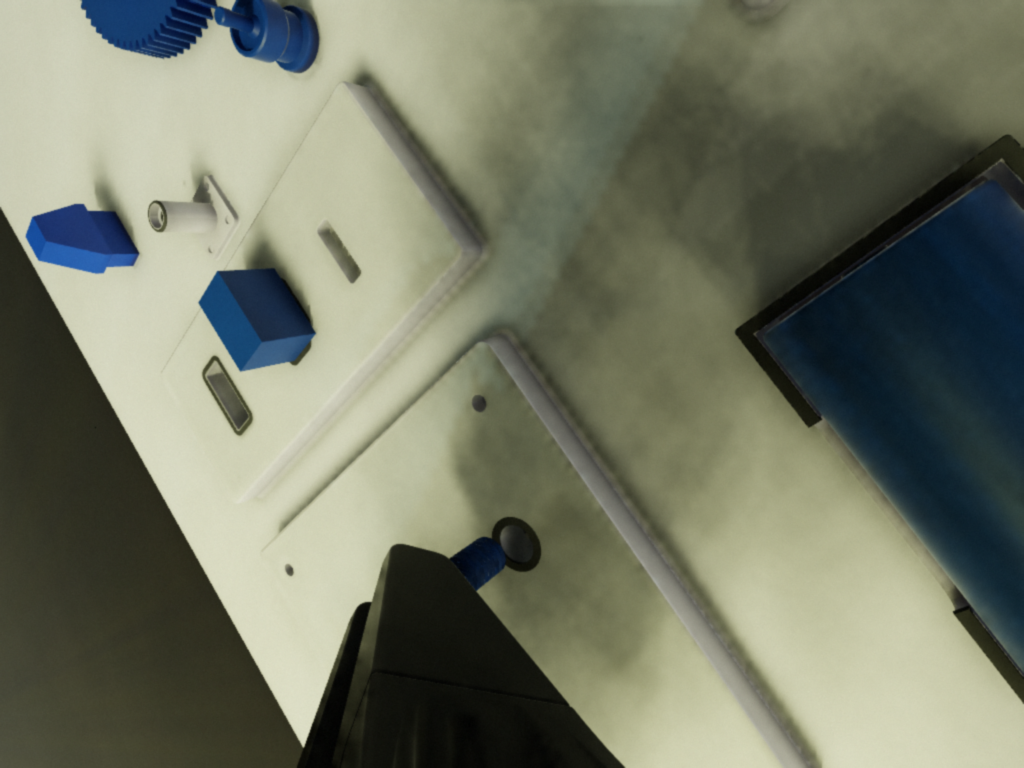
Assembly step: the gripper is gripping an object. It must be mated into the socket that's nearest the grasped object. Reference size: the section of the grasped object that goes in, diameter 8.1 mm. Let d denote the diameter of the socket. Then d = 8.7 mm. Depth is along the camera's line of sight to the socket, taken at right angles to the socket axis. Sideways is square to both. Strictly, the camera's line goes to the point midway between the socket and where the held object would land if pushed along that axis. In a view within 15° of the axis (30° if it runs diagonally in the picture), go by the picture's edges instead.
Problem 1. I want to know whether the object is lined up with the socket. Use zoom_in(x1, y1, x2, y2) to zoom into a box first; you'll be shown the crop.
zoom_in(430, 470, 560, 600)
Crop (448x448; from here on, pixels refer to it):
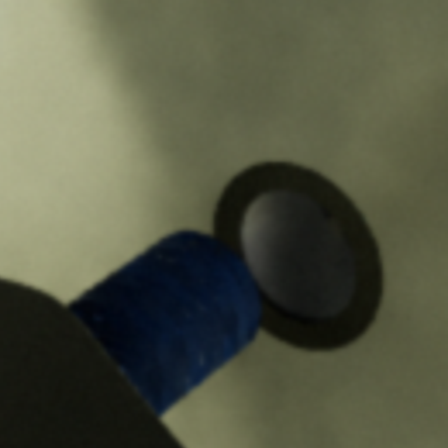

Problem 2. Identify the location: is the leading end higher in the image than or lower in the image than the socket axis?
Higher

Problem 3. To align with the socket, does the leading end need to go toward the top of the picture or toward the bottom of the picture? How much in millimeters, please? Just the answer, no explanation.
1.7 mm down

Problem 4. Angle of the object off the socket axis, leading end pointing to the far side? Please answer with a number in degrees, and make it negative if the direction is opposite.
0.8
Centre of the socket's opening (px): [295, 257]
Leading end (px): [204, 291]
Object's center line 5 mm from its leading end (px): [158, 326]
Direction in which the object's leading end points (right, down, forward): [0.52, -0.18, 0.84]
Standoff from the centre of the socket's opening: 8.3 mm
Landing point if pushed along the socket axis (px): [276, 237]
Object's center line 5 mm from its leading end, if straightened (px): [157, 327]
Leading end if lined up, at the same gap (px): [224, 312]
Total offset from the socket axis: 1.7 mm
